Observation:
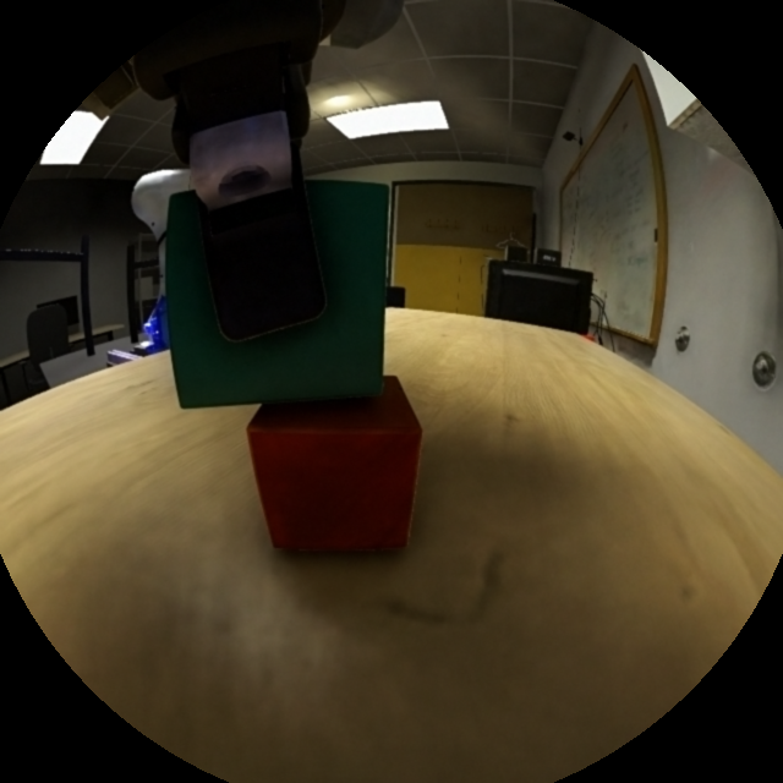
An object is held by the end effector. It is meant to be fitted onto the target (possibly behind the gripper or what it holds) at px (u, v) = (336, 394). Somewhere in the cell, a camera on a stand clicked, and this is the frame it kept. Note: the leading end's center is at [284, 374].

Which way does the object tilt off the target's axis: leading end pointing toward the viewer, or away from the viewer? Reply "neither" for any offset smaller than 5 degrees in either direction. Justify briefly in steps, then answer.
Leading end at [284, 374]
50 mm back along its center line: [282, 210]
If it were straight, that would be at [285, 209]
The difference has a component of 0.9 px away from the viewer
At about 0.87 px/mm, that's 0.9 / 0.87 = 1.0 mm
Its tail end leans asin(1.0 / 50) = 1° that way, so its leading end points toward the viewer
Answer: neither
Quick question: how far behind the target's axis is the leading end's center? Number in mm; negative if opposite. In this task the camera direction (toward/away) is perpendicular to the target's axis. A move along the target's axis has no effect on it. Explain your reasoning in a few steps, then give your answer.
Leading end at [284, 374], target at [336, 394]
Gap along the axis ≈ 1.6 mm
Pushed straight on, it lands at [284, 379]
Its miss has a component of 17.4 px away from the viewer
Scale that way ≈ 1.15 px/mm
Offset = 17.4 / 1.15 = 15.1 mm
Answer: 15.1
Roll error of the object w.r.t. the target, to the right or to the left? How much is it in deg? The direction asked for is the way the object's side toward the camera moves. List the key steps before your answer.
Across its leading end, its midline runs from [208, 380] to [364, 369]
Matched to the target, that would run from [212, 376] to [365, 372]
So it's rolled about 9° to the right
Answer: Right, 9 degrees
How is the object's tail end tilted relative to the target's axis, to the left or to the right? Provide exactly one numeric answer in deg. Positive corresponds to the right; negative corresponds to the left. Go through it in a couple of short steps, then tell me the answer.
Leading end at [284, 374]
50 mm back along its center line: [282, 210]
If it were straight, that would be at [285, 209]
The difference has a component of 3.4 px to the left
At about 3.39 px/mm, that's 3.4 / 3.39 = 1.0 mm
Its tail end leans asin(1.0 / 50) = 1° that way, so its leading end points to the right
Answer: -1
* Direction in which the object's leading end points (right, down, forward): [-0.03, 0.94, 0.33]
